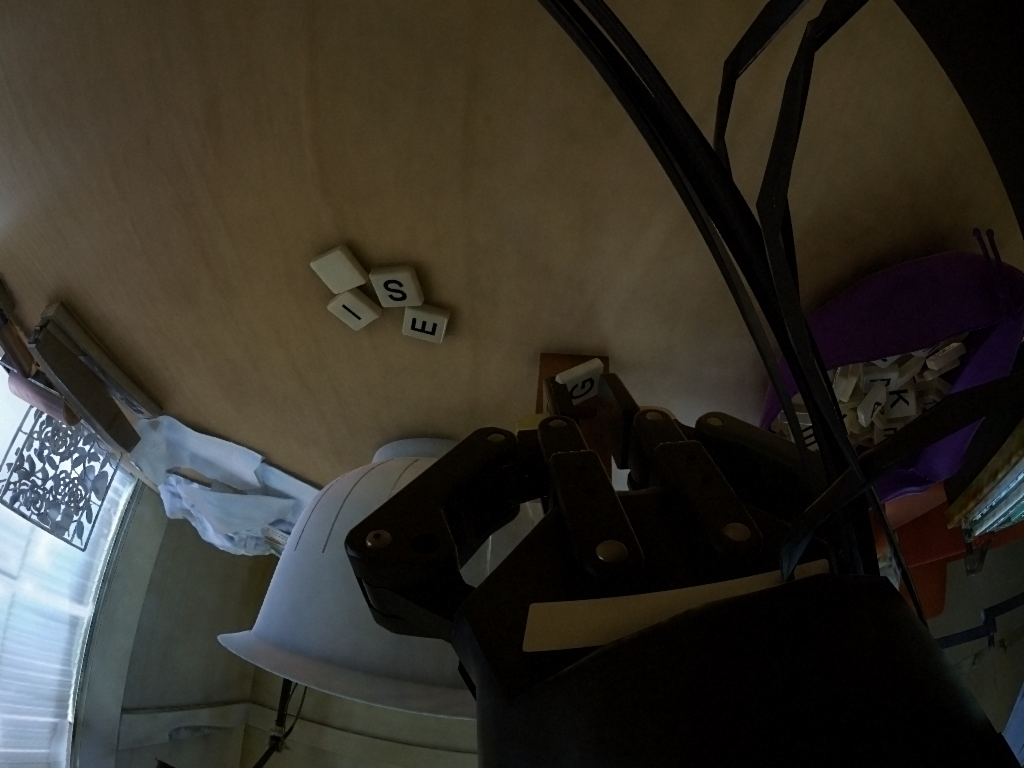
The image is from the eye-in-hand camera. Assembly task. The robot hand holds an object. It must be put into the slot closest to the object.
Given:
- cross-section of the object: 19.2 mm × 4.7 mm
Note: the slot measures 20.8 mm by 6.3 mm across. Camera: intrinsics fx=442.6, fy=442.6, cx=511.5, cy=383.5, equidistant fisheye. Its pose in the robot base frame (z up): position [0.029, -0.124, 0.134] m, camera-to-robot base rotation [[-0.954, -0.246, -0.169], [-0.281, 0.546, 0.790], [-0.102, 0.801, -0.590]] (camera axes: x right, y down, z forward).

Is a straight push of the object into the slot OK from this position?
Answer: Not yet. Roll the object 32° clockwise, as seen from its back end. Then push it straight in.
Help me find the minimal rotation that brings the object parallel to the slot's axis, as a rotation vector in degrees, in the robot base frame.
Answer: [-1, 0, -1]
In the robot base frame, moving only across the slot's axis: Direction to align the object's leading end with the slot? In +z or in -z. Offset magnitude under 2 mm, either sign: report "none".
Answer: none
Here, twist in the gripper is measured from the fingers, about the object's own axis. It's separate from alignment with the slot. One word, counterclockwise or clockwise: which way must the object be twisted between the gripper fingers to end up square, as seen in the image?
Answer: clockwise
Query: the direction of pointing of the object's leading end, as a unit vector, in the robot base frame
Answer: [-0.33, 0.94, 0.01]
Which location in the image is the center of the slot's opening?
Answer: (573, 411)
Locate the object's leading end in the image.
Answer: (576, 399)
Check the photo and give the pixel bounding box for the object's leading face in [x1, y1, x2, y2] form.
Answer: [553, 386, 599, 413]
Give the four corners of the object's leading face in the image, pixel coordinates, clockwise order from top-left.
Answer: (553, 404), (593, 386), (599, 394), (559, 413)
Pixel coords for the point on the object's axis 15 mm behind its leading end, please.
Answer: (579, 376)
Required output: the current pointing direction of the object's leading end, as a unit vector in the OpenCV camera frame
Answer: [0.05, 0.61, 0.79]
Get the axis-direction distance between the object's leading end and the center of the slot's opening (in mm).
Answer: 9.3 mm
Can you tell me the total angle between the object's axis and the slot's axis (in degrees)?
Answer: 1°
